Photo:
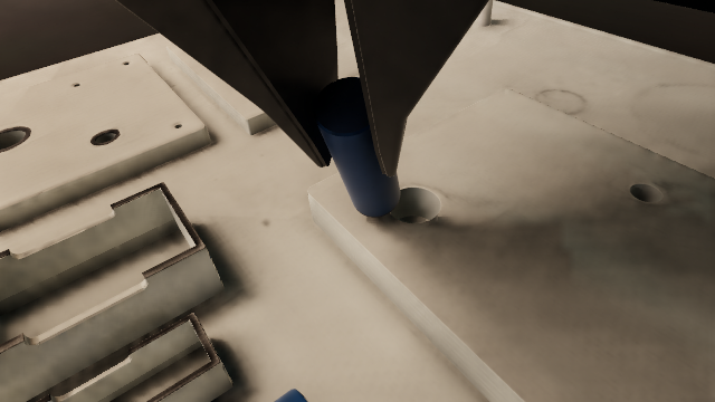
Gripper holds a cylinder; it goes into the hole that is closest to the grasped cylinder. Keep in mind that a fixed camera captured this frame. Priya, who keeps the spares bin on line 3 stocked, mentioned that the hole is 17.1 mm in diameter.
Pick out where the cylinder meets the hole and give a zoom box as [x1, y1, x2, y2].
[240, 0, 500, 260]
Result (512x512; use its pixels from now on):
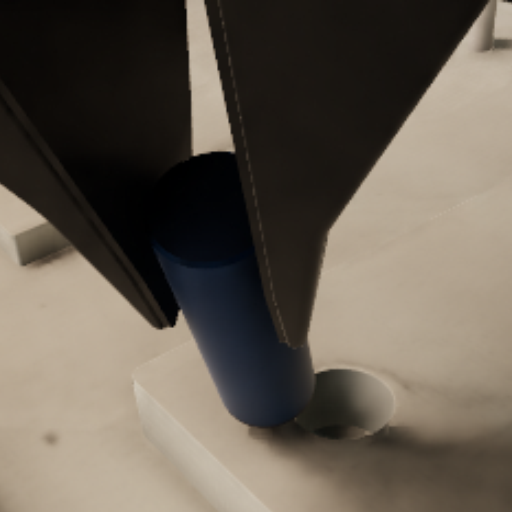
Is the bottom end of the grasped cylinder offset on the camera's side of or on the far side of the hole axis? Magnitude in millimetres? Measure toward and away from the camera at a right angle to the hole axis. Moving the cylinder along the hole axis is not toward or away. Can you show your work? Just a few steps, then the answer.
Leading end at [267, 383], hole at [341, 402]
Gap along the axis ≈ 6.3 mm
Pushed straight in, it lands at [268, 412]
Its miss has a component of 8.2 px towards the camera
Scale that way ≈ 4.11 px/mm
Offset = 8.2 / 4.11 = 2.0 mm
So: Camera's side, 2.0 mm
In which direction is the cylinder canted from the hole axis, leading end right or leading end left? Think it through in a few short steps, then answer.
Leading end at [267, 383]
30 mm back along its center line: [238, 291]
If it were straight, that would be at [256, 222]
The difference has a component of 17.2 px left
At about 7.43 px/mm, that's 17.2 / 7.43 = 2.3 mm
Its top leans asin(2.3 / 30) = 4° that way, so its leading end points right
So: Right
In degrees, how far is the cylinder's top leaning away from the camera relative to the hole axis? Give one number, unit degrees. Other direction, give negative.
-24
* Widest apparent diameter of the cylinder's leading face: 97 px
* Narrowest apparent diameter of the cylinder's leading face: 87 px
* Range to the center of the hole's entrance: 14.7 cm
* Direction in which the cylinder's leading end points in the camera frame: [0.16, 0.39, 0.91]
